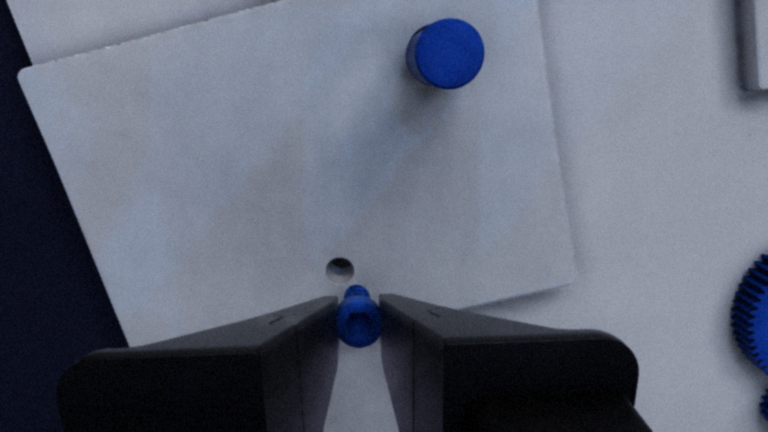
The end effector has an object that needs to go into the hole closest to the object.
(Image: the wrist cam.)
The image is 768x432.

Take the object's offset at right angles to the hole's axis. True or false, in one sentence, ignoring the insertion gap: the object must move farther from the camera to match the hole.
False, it must not move farther from the camera.
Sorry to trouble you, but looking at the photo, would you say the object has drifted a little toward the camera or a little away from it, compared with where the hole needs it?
away
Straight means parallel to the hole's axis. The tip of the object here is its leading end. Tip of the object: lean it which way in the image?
Right
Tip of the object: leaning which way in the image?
Left
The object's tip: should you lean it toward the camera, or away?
toward
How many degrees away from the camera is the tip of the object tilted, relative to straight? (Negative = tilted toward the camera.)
10°
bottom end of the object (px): (357, 296)
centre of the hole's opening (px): (339, 271)
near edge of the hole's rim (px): (341, 258)
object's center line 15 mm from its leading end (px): (358, 311)
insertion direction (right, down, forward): [-0.01, -0.28, 0.96]
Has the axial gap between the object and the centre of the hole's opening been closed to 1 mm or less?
no
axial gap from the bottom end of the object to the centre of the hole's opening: 8.4 mm
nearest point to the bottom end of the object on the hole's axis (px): (338, 281)
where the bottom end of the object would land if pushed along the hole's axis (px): (357, 285)
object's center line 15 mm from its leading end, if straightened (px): (355, 319)
